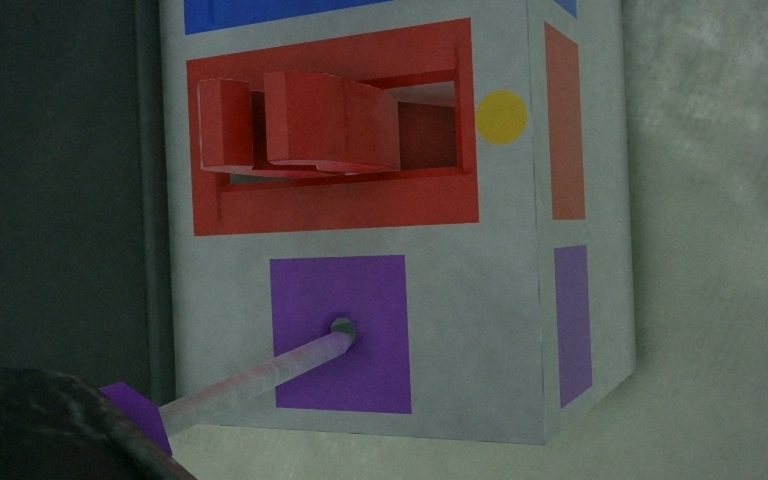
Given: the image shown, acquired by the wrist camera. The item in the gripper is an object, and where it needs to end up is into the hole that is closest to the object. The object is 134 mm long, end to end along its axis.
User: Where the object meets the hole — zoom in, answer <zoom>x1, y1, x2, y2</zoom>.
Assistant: <zoom>270, 260, 420, 410</zoom>
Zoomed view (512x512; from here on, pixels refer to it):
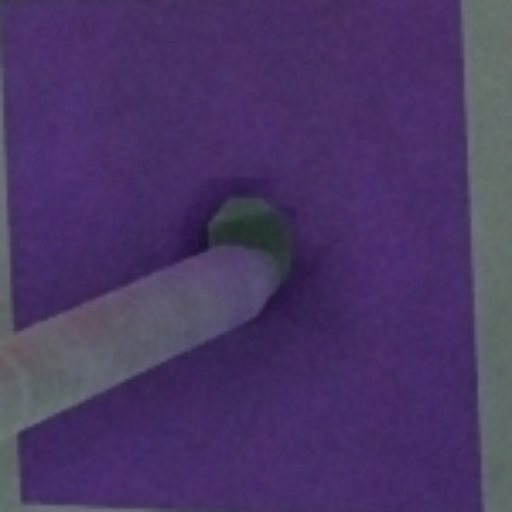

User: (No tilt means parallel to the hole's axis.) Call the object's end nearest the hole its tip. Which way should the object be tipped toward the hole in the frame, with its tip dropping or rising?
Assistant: dropping

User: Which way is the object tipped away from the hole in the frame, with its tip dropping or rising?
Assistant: rising

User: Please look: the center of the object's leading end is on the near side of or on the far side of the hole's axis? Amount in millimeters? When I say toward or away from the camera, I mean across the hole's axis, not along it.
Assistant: near side, 2.6 mm

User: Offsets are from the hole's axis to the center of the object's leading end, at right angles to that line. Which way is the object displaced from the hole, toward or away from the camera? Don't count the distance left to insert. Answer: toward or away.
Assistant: toward

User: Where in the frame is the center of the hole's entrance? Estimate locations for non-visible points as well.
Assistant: (232,252)

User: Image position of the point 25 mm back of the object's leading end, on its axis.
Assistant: (55,364)

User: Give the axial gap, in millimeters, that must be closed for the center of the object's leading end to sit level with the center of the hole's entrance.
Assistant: 1.5 mm

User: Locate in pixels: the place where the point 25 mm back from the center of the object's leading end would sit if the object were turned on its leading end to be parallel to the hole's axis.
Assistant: (54,323)

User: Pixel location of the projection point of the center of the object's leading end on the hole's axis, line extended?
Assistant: (221,255)

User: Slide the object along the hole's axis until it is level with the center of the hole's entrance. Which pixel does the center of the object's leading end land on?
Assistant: (272,267)
